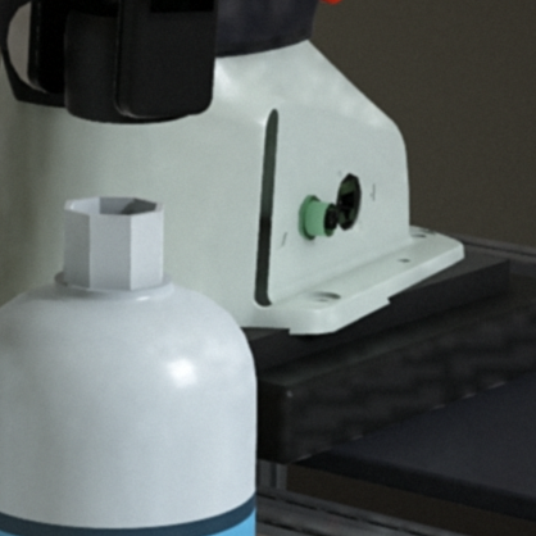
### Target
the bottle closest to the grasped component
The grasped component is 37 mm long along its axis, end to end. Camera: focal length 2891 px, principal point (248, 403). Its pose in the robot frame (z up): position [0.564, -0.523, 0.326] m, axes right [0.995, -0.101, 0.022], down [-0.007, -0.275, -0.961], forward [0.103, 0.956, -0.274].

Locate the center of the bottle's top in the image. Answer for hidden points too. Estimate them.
(113, 205)
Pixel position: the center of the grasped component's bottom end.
(130, 112)
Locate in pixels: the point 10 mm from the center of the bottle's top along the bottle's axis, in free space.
(114, 160)
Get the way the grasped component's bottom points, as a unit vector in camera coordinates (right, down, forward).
[-0.01, 0.95, 0.30]
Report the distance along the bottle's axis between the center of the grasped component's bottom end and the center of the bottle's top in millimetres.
21.1 mm
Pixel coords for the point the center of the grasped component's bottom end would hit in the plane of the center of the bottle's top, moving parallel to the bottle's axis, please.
(129, 209)
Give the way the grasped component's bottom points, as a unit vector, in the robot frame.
[0.01, 0.03, -1.00]
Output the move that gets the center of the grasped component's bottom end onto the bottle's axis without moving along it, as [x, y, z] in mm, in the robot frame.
[-3.1, 3.8, 0.0]
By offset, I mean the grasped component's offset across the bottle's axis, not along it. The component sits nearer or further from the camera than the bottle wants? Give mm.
Nearer, 3.6 mm.
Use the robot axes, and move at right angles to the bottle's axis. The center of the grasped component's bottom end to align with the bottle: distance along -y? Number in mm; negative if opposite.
-3.8
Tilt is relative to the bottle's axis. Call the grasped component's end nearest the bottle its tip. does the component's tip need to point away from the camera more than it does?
no
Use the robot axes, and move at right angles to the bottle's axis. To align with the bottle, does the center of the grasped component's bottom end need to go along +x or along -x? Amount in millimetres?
3.1 mm -x
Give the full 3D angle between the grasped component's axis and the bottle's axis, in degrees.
1.8
